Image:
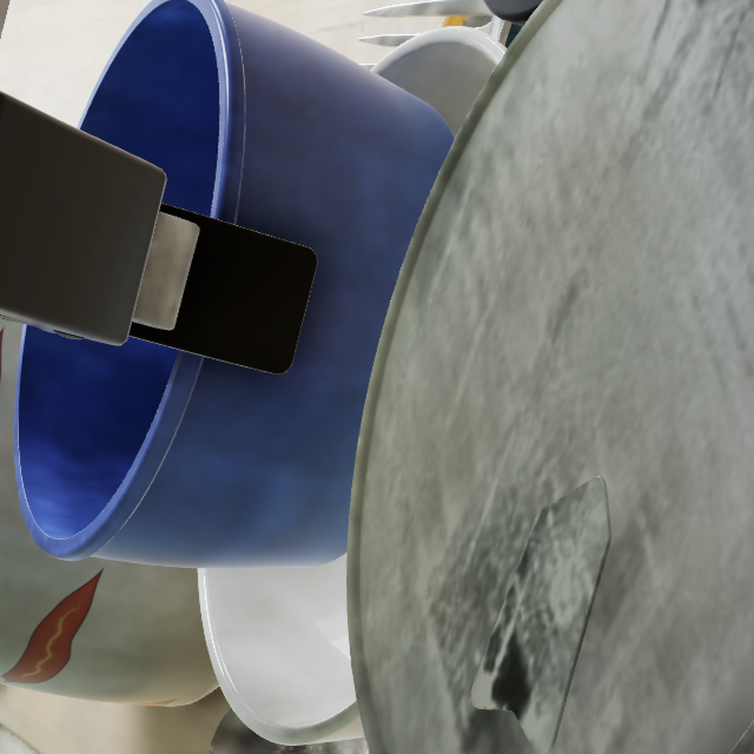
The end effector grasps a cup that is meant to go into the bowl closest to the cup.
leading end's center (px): (354, 331)
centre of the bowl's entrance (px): (354, 377)
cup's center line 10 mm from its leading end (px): (307, 320)
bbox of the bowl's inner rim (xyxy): [209, 42, 532, 724]
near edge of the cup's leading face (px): (455, 356)
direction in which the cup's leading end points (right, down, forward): [0.89, 0.22, 0.40]
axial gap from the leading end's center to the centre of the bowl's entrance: 4.9 mm
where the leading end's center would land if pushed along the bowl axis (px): (376, 338)
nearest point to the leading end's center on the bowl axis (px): (332, 372)
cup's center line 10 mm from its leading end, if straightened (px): (308, 319)
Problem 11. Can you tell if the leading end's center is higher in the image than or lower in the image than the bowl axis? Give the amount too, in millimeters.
higher, 8.7 mm
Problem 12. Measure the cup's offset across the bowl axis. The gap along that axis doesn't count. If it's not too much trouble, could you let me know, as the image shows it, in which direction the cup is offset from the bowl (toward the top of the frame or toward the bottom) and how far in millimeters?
Toward the top of the frame, 8.7 mm
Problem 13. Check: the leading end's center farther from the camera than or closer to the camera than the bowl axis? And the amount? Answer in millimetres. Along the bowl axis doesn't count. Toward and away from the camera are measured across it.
closer, 5.6 mm
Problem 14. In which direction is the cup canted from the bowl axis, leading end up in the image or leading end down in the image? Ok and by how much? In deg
up, 1°
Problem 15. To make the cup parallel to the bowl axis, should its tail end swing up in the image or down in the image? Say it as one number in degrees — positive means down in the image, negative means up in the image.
-1
